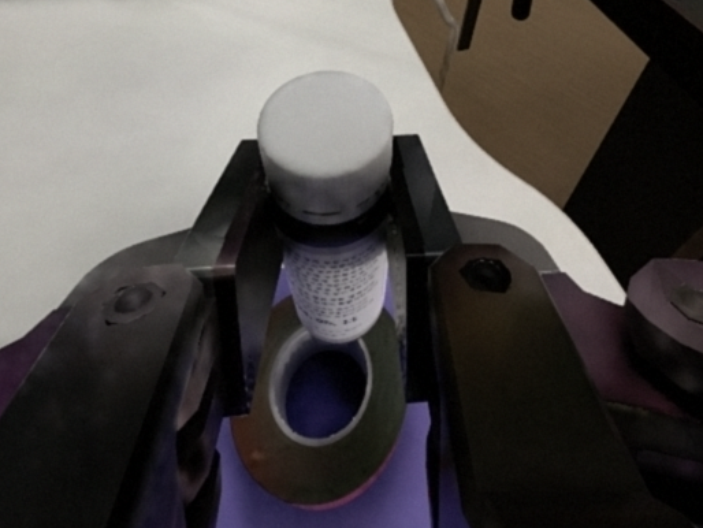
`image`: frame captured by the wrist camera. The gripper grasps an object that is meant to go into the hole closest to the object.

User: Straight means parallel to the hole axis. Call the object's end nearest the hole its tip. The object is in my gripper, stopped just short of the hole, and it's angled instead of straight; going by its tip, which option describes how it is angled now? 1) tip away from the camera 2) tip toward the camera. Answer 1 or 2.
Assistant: 1

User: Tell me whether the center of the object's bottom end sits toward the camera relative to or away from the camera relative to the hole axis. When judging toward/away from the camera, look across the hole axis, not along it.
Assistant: Away

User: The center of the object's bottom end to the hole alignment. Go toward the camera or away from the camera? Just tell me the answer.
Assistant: Toward
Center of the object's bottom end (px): (340, 295)
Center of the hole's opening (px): (321, 377)
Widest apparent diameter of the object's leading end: 95 px
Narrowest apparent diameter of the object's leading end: 85 px
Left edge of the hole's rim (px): (273, 391)
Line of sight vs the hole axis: 13 degrees
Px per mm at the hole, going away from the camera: 4.1
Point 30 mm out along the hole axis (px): (313, 344)

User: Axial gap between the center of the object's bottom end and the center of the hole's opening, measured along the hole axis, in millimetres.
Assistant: Unclear from nearly end-on: roughly 14 to 32 mm. A look from the side would settle it.
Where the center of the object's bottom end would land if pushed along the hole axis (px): (343, 328)
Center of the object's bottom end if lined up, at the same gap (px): (314, 349)
